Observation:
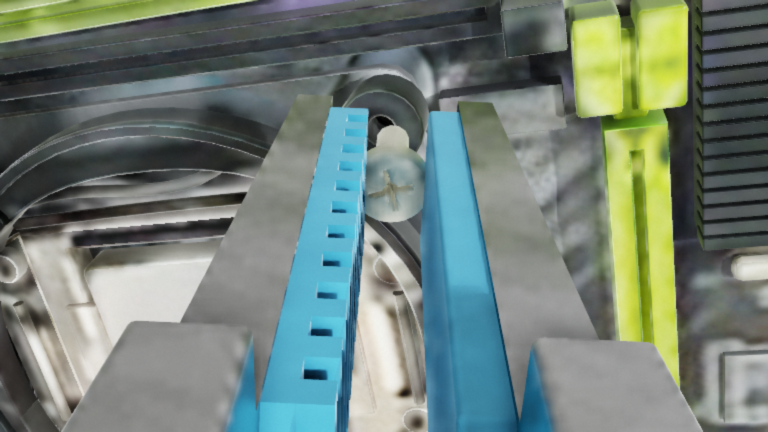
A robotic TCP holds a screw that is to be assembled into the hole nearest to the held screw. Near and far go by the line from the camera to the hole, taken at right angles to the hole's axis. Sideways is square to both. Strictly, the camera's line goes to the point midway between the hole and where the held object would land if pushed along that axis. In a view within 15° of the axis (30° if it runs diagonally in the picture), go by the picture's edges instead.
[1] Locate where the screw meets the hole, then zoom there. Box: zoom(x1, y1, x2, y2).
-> zoom(310, 10, 500, 200)
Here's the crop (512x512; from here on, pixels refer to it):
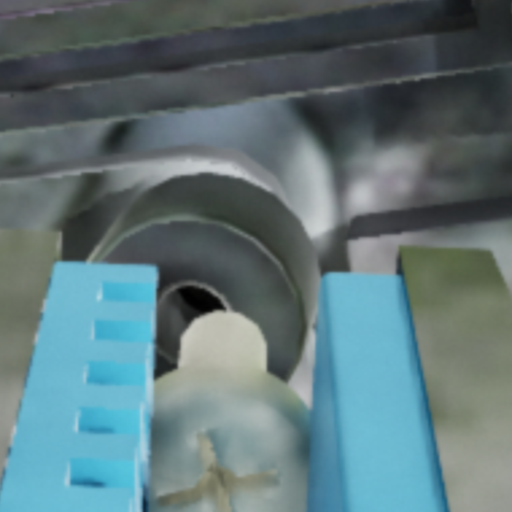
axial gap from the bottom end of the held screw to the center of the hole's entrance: 12.2 mm
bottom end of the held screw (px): [223, 348]
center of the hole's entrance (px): [191, 324]
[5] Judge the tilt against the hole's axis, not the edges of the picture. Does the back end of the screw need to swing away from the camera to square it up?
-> Yes
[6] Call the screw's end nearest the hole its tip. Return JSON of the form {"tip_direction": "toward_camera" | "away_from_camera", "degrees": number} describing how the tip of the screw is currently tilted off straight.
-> {"tip_direction": "away_from_camera", "degrees": 3}
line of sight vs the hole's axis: 23 deg
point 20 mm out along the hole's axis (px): [117, 488]
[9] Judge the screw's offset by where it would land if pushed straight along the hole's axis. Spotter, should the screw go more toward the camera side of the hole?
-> No
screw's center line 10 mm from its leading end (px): [219, 435]
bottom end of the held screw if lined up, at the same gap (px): [148, 417]
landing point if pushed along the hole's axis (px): [258, 260]
